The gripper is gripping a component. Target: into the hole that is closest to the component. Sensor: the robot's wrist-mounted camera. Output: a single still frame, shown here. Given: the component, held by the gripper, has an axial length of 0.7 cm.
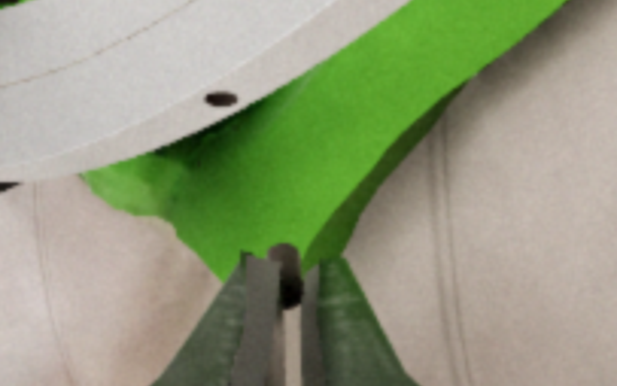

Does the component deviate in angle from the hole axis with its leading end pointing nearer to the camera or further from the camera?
Further

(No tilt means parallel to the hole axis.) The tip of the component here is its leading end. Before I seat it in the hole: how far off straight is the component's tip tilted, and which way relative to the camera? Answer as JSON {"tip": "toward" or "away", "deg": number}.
{"tip": "away", "deg": 26}

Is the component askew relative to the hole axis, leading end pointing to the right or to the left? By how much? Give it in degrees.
1 degree left

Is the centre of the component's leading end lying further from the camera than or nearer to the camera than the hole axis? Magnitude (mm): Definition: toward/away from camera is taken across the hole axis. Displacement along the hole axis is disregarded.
3.6 mm nearer

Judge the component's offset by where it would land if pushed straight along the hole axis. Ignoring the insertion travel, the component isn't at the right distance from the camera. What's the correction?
Move it farther from the camera.
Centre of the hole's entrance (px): (221, 99)
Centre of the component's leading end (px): (283, 255)
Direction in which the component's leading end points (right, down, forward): [-0.04, -0.67, 0.74]
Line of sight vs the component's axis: 44 degrees
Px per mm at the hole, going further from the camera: 3.5
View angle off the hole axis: 63 degrees
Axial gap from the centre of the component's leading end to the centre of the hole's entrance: 22.7 mm
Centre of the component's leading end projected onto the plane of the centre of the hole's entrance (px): (279, 86)
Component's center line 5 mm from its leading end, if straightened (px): (283, 295)
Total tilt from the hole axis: 26 degrees
